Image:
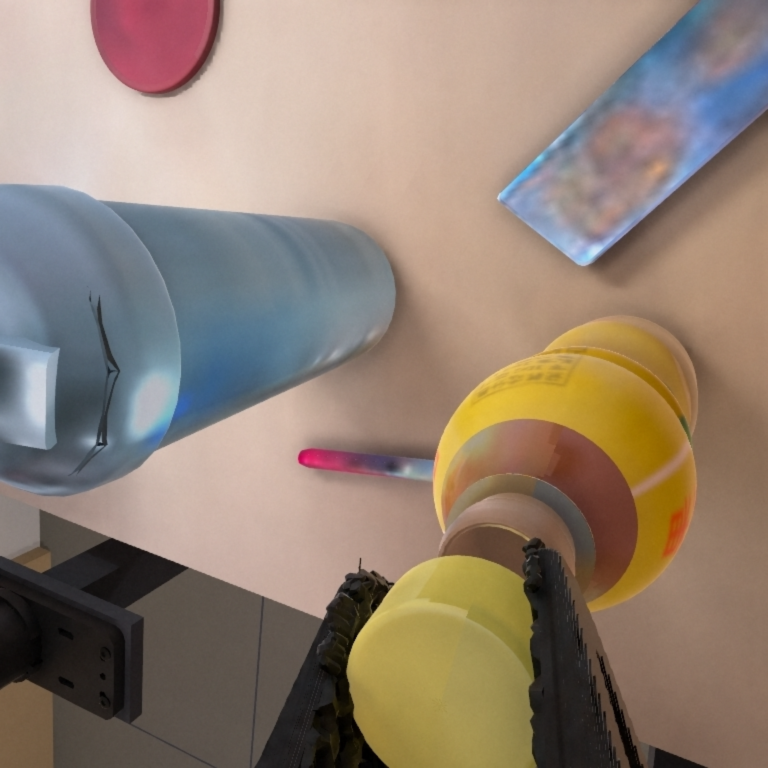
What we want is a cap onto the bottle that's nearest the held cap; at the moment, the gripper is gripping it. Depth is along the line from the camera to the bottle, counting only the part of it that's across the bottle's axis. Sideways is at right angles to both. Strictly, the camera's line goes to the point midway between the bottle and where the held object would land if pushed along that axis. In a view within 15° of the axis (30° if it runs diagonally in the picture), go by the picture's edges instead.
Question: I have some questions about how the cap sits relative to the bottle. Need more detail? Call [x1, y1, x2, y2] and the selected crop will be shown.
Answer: [350, 430, 670, 750]
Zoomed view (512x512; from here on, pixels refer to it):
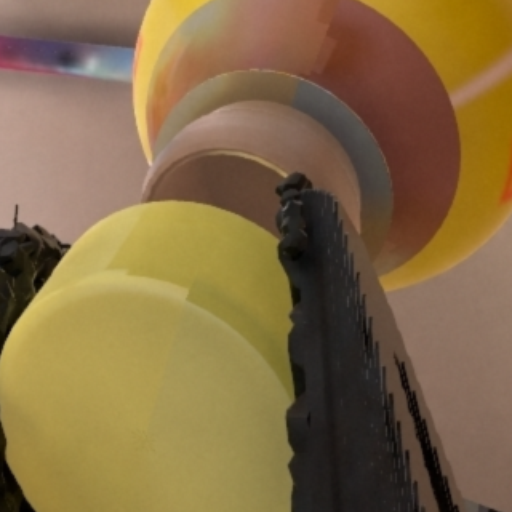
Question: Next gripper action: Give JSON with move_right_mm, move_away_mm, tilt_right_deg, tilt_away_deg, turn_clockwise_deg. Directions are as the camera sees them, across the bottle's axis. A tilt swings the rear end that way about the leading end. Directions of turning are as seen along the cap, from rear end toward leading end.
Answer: {"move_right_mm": -2.1, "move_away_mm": 2.5, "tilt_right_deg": -2, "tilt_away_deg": 4, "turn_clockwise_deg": 0}
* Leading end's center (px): [191, 345]
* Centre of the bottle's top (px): [233, 239]
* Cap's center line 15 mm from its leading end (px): [150, 428]
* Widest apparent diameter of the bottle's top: 212 px
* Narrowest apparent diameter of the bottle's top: 174 px
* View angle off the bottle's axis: 31°
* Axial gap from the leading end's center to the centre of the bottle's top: 26 mm
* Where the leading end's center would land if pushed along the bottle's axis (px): [257, 234]
